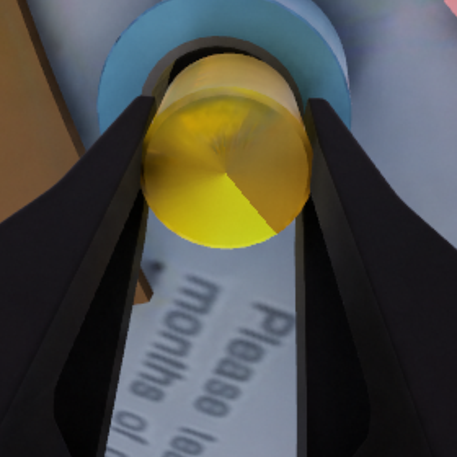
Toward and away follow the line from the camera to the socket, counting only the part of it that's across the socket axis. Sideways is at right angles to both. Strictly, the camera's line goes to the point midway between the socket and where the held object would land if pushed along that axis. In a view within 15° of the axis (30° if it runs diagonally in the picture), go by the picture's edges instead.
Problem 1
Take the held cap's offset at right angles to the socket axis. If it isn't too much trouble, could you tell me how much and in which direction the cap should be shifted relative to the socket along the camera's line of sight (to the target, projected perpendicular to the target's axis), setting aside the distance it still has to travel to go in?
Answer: 1.0 mm away from the camera
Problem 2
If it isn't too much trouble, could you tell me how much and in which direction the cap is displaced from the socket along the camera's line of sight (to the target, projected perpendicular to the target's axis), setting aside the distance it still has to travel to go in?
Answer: 1.0 mm toward the camera
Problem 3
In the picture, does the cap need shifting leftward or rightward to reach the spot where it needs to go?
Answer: It needs shifting leftward.
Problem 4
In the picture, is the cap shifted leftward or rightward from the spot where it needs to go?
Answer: It's shifted rightward.
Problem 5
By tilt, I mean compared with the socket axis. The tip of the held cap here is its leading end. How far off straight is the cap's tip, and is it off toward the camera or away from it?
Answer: 6°, away from the camera
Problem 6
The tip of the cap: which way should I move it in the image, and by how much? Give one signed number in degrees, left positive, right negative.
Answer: -5°
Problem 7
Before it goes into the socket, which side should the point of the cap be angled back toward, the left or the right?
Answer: It should be angled back toward the right.
